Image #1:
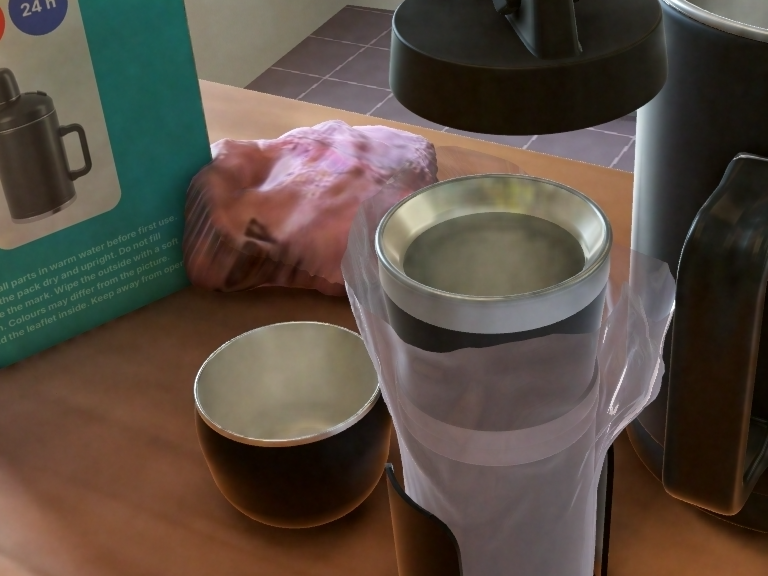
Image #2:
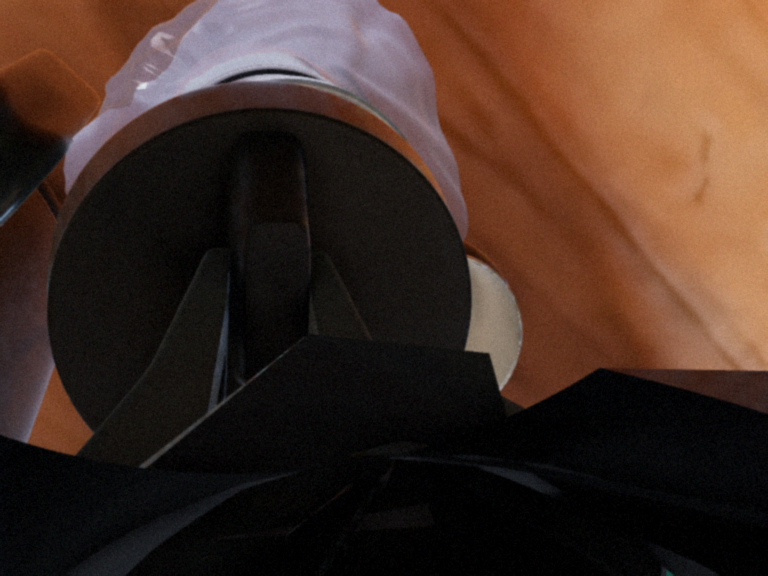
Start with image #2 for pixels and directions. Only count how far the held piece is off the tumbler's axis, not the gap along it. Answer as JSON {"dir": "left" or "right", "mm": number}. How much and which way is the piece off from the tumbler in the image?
{"dir": "left", "mm": 9}
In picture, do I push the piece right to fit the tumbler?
Yes
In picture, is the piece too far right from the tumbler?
No
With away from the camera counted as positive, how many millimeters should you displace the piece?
5 mm
